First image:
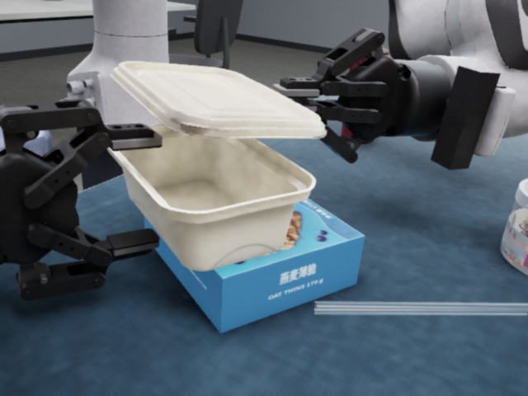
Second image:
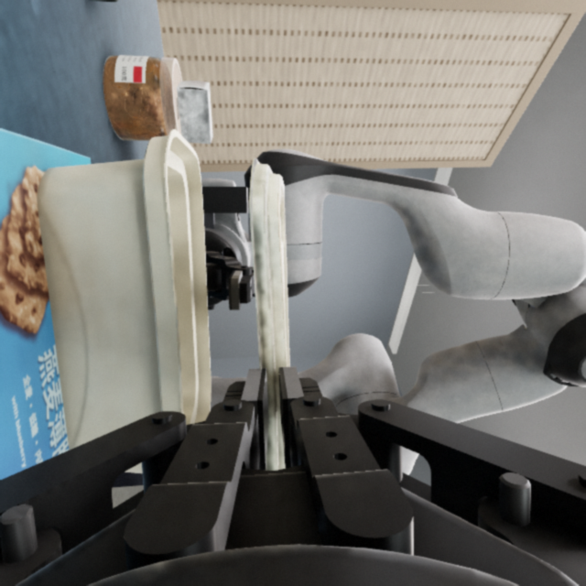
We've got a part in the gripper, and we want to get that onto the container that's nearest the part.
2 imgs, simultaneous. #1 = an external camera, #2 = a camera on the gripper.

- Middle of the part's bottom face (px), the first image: [212, 101]
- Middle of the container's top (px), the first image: [202, 156]
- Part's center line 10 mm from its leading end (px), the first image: [213, 89]
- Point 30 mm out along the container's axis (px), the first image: [203, 120]
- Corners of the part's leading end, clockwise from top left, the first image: [101, 70], [232, 78], [344, 139], [178, 141]
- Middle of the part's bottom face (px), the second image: [267, 345]
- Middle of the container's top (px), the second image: [196, 310]
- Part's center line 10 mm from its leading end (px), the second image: [285, 345]
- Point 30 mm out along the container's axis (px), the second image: [250, 308]
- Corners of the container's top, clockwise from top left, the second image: [163, 113], [201, 158], [212, 403], [189, 533]
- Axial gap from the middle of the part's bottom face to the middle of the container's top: 38.9 mm
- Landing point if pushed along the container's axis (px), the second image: [194, 348]
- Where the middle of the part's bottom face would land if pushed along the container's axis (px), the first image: [211, 146]
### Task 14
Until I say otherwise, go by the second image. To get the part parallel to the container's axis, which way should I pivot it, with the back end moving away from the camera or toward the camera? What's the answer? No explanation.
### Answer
Away
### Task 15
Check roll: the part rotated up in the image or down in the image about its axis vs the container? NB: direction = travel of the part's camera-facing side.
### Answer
Up
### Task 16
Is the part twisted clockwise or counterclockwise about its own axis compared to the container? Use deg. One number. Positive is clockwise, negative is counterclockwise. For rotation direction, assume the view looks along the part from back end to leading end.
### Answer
1.6
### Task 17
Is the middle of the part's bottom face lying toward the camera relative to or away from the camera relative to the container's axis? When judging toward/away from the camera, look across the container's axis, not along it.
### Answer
Toward
